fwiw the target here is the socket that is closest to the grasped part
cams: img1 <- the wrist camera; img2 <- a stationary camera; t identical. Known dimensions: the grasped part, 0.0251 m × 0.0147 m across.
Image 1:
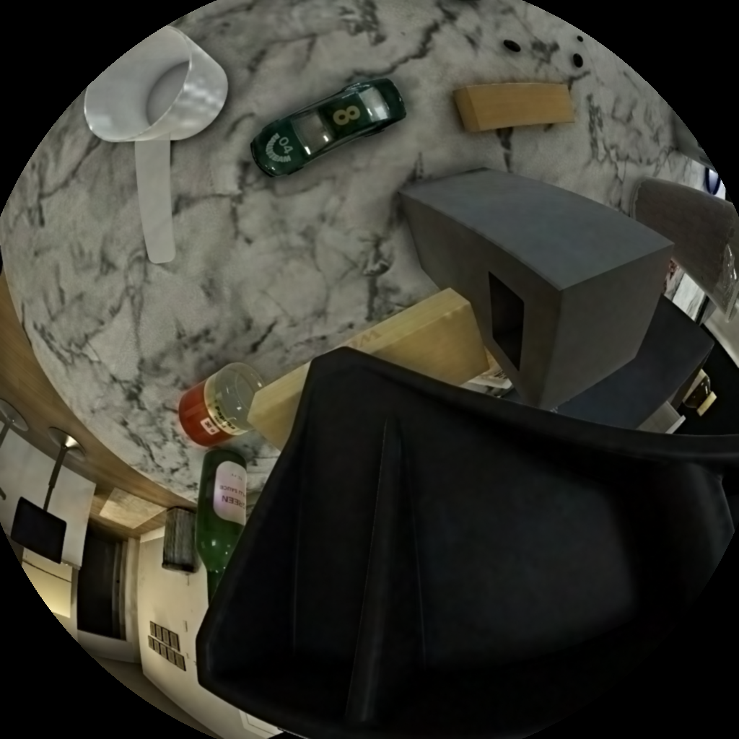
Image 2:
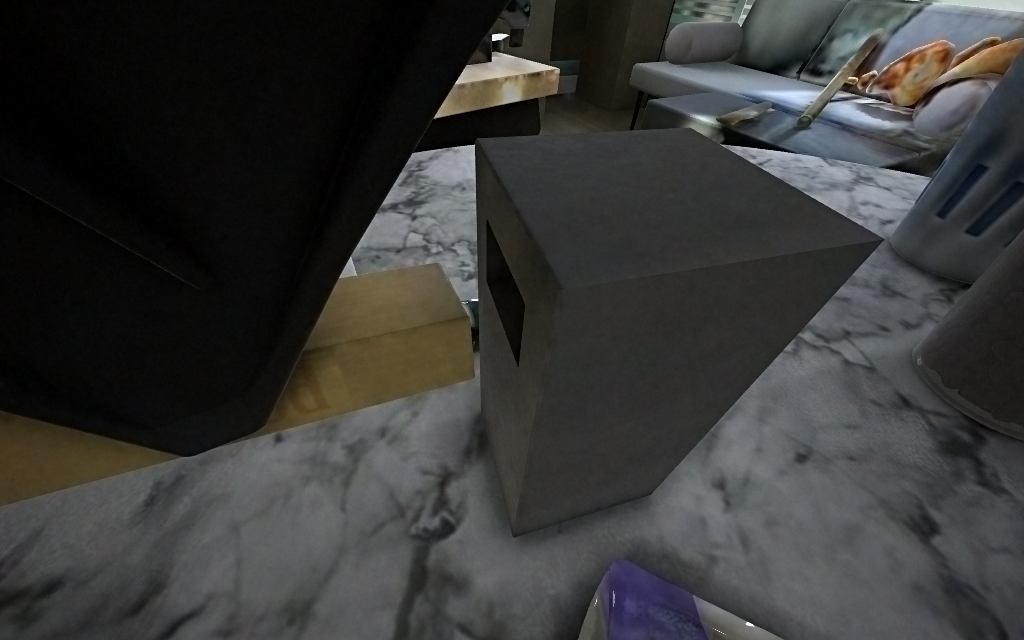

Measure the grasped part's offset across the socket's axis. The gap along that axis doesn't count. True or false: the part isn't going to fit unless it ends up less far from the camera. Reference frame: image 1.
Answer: True
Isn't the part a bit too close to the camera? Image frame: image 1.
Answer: No
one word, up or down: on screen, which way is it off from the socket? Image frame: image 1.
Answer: up
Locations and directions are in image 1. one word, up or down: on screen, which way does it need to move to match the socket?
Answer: down
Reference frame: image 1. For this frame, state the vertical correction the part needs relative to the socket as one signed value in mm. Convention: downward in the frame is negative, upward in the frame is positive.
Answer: -3 mm
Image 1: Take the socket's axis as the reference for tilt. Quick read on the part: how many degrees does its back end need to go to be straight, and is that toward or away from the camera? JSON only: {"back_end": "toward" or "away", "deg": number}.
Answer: {"back_end": "toward", "deg": 2.8}
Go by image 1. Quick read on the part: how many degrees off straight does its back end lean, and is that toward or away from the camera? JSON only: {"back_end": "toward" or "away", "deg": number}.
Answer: {"back_end": "away", "deg": 2.8}
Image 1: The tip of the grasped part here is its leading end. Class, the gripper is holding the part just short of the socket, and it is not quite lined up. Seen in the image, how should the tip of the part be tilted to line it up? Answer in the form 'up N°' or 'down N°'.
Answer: down 4.8°
